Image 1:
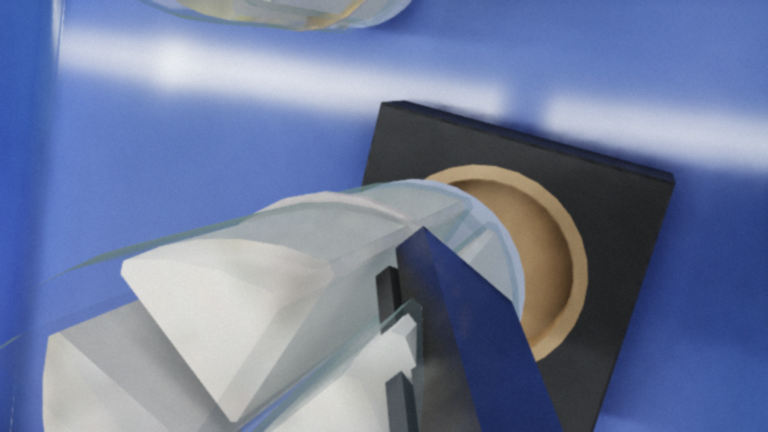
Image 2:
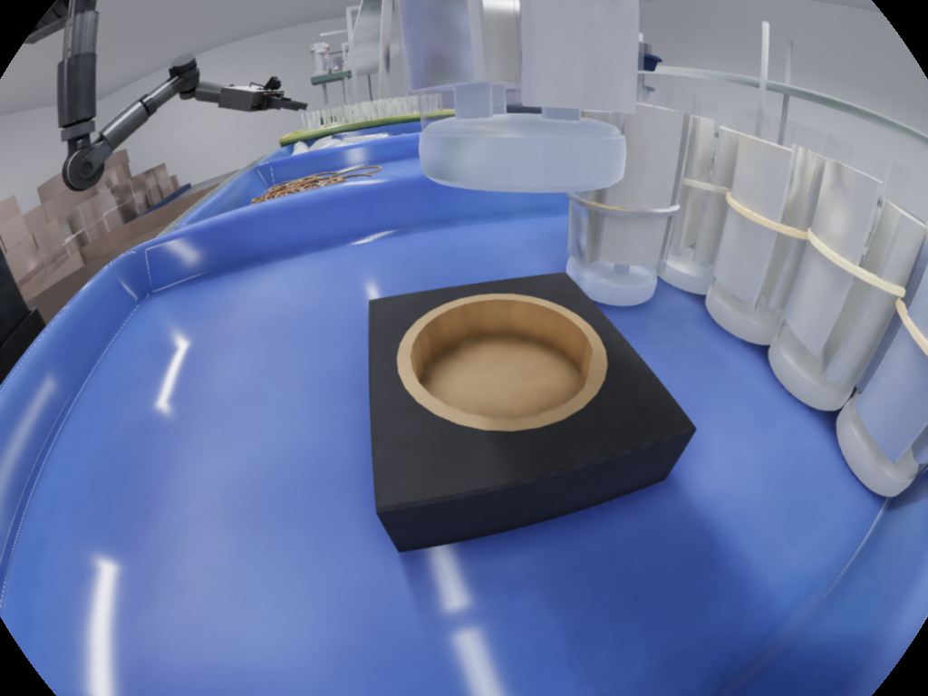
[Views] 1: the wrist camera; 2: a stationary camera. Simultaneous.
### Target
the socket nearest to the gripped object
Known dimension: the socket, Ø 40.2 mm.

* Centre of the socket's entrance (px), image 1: (478,271)
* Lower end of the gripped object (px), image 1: (420,282)
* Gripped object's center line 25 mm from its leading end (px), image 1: (373,323)
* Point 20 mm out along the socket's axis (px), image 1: (458,294)
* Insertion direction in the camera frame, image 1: [0.30, -0.15, 0.94]
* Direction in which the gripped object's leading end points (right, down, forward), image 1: [0.32, -0.16, 0.94]
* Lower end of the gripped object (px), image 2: (522,170)
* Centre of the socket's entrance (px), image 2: (502,347)
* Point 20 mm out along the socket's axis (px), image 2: (503,264)
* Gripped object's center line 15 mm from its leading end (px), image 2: (521,90)
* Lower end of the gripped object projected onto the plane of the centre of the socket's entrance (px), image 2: (518,332)
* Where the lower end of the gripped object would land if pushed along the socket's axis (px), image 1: (464,243)
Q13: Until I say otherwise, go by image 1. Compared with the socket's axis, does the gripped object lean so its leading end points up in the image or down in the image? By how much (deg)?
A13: 0°
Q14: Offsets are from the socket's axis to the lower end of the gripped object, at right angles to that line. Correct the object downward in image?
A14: Yes
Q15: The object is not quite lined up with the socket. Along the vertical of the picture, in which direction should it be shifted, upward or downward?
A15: Downward
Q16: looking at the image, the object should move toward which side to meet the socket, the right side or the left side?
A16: the right side
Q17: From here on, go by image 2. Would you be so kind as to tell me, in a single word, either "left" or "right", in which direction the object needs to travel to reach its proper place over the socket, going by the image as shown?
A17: left
